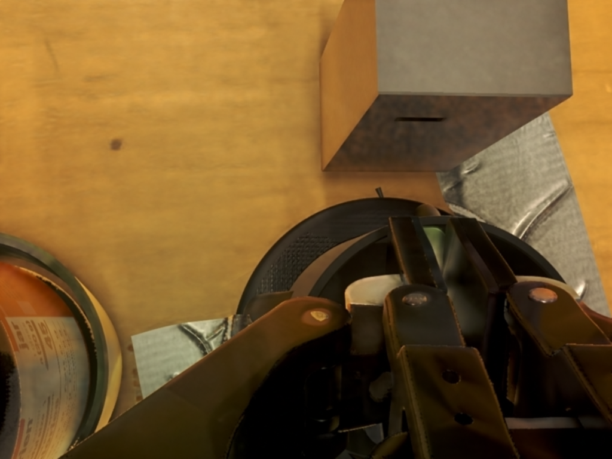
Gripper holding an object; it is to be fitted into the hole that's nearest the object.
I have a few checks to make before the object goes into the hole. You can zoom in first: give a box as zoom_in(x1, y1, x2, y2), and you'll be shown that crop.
zoom_in(340, 100, 520, 280)
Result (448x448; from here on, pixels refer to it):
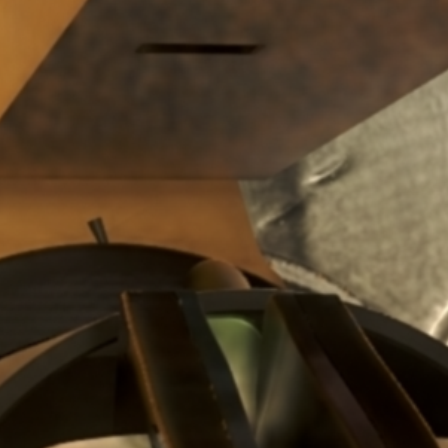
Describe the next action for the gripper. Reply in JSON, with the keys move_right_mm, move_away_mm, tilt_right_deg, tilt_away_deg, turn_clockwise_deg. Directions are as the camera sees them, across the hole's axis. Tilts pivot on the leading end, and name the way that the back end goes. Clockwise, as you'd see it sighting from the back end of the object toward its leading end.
{"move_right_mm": -0.5, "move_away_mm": 3.4, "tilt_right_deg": 0, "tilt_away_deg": 0, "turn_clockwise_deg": 14}
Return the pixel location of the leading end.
[213, 315]
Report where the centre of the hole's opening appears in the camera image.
[199, 49]
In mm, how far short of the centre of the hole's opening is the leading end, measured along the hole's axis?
27.9 mm
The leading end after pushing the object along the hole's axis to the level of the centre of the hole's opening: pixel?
[203, 40]
